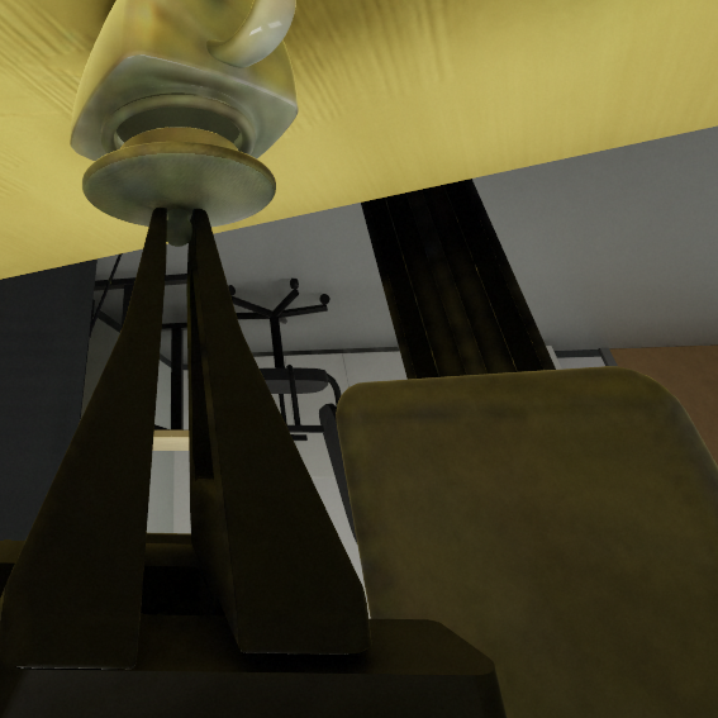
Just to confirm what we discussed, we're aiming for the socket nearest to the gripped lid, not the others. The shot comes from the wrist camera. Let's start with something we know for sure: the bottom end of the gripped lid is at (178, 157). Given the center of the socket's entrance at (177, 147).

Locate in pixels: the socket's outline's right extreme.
(243, 147)
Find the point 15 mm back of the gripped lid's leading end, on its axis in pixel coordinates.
(178, 204)
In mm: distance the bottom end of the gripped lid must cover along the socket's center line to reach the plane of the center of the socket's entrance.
4.5 mm
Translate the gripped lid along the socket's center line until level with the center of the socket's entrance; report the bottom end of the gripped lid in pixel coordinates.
(178, 144)
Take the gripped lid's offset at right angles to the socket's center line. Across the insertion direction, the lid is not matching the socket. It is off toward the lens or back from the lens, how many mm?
Toward the lens, 1.7 mm.
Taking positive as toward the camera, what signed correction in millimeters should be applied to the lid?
-1.7 mm
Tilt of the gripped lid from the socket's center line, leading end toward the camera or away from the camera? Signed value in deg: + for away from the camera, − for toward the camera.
-4.3
